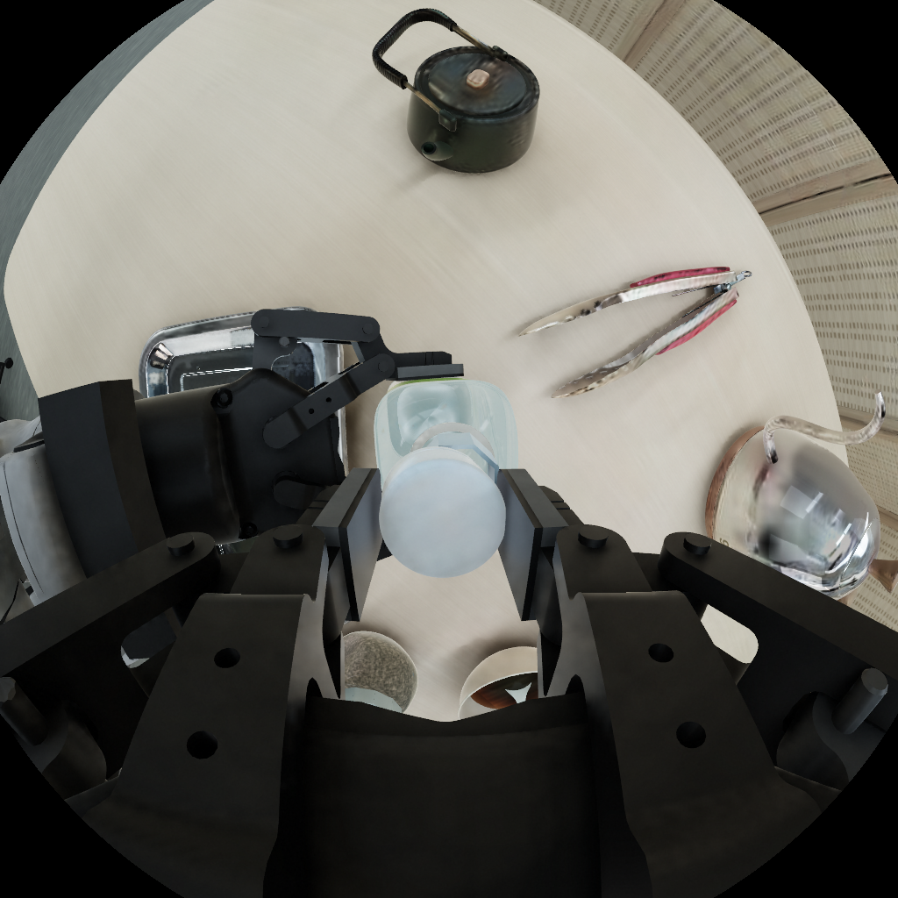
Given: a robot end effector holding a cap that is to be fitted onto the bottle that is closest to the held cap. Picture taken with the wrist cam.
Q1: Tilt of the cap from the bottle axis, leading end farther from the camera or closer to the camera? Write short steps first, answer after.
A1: If it were straight, the cap would be seen about 22° from end-on
It's seen about 17° from end-on
Its back end leans 22 - 17 = 5° closer to the camera, so its leading end points farther from the camera
So: Farther
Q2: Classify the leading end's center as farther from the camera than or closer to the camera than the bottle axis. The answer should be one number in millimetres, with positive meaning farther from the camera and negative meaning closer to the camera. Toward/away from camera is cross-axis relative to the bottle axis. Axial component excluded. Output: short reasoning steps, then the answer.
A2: Leading end at [436, 500], bottle at [457, 485]
Gap along the axis ≈ 6.1 mm
Pushed straight on, it lands at [436, 492]
Its miss has a component of 5.8 px farther from the camera
Scale that way ≈ 3.03 px/mm
Offset = 5.8 / 3.03 = 1.9 mm
So: 1.9
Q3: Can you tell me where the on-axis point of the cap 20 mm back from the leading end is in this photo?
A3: [436, 524]
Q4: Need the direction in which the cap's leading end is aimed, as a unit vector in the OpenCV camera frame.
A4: [-0.03, -0.15, 0.99]
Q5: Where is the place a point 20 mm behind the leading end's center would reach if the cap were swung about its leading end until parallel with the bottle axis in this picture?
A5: [435, 531]
